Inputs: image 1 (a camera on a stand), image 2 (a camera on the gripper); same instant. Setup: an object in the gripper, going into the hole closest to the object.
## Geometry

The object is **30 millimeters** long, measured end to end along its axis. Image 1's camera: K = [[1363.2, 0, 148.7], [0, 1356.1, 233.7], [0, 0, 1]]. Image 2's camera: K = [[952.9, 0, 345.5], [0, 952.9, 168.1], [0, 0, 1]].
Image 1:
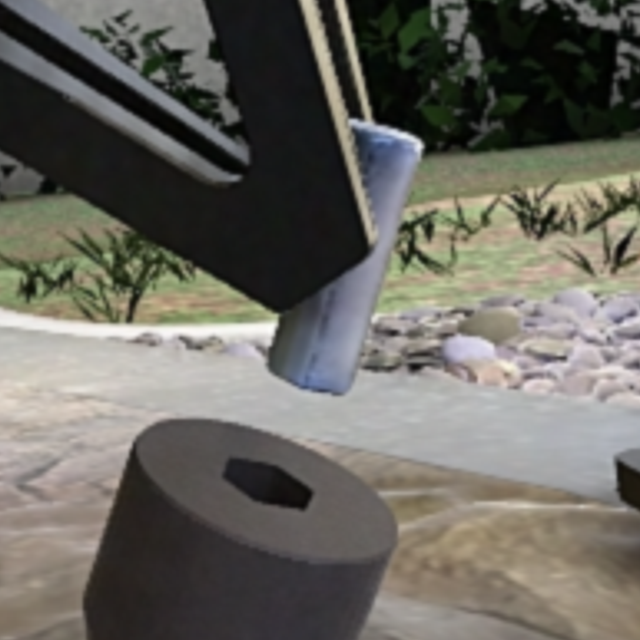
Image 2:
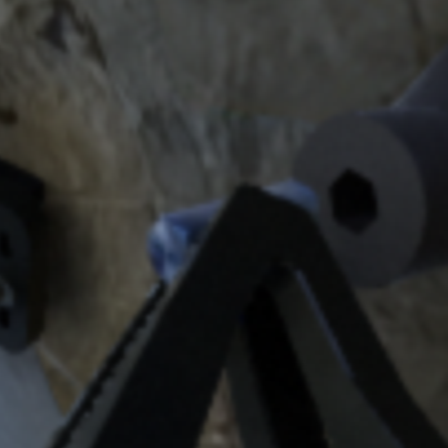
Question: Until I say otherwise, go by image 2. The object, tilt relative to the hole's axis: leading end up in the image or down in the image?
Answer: Up
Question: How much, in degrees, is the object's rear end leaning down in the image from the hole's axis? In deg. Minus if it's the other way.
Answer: 4
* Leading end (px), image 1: (308, 378)
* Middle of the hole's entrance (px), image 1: (266, 483)
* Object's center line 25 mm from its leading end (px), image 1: (367, 170)
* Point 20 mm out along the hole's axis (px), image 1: (322, 329)
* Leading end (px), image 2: (300, 210)
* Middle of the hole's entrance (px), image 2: (353, 202)
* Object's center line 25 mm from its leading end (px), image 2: (190, 245)
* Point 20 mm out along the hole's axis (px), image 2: (276, 218)
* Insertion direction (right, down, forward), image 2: [0.65, -0.11, 0.75]
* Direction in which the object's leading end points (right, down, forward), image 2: [0.63, -0.18, 0.76]
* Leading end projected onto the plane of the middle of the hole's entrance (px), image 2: (352, 198)
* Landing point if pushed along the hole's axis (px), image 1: (270, 485)
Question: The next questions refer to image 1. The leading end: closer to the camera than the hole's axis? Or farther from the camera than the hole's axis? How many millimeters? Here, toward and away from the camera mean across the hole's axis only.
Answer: 0 mm
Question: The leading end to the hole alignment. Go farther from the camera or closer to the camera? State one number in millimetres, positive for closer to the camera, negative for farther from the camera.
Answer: 0
